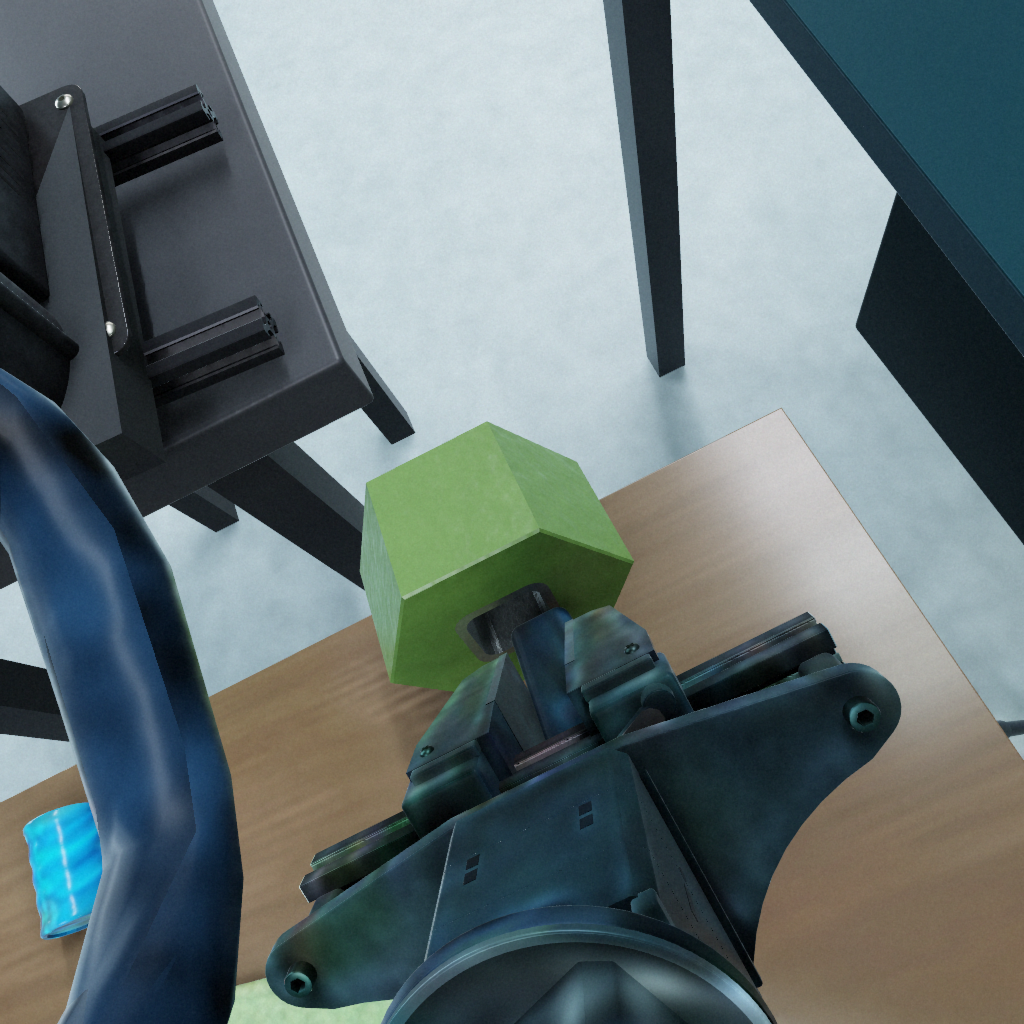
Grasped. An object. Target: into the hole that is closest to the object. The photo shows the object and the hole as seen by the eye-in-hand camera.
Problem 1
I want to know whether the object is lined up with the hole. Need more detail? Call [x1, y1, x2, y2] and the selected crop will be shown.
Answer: [380, 500, 640, 760]
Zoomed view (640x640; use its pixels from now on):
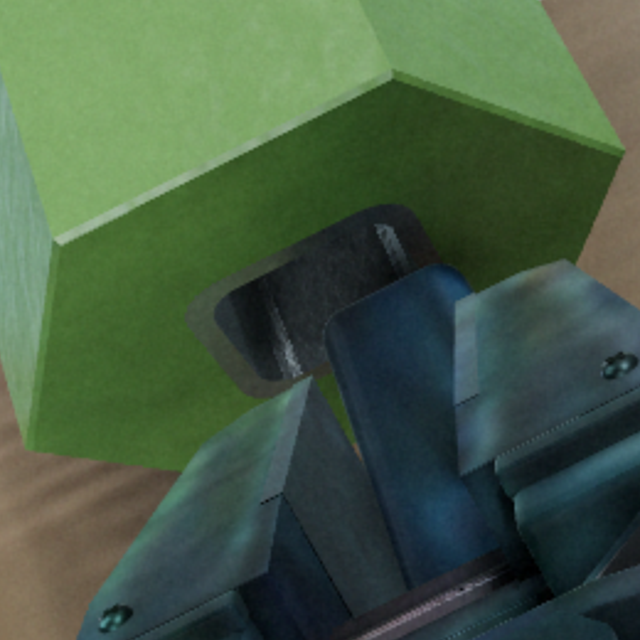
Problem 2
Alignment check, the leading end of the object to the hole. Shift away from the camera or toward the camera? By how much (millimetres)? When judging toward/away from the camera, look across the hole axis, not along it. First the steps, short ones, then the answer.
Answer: Leading end at (405, 316), hole at (325, 305)
Gap along the axis ≈ 3.2 mm
Pushed straight in, it lands at (394, 291)
Its miss has a component of 14.6 px away from the camera
Scale that way ≈ 5.25 px/mm
Offset = 14.6 / 5.25 = 2.8 mm
=> 2.8 mm toward
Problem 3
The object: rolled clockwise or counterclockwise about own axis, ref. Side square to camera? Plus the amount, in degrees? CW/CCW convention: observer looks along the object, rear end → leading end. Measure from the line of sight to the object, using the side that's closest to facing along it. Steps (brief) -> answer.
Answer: Across its leading end, its midline runs from (340, 349) to (470, 284)
Square to the camera, that would run from (337, 342) to (474, 290)
So it's rolled about 10° counterclockwise
=> 10° counterclockwise
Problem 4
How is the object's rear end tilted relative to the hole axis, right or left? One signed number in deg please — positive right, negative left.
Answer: -3
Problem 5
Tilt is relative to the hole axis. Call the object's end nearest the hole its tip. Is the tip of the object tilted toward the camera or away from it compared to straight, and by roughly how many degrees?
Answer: Away from the camera, 6°
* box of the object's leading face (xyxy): [311, 245, 495, 383]
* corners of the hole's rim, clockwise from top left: (201, 305), (386, 213), (440, 305), (269, 390)
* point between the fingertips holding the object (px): (440, 432)
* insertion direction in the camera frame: [-0.33, -0.70, 0.63]
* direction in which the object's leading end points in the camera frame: [-0.26, -0.65, 0.71]
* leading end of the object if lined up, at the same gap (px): (336, 331)
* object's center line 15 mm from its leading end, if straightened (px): (461, 441)
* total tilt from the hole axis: 7°
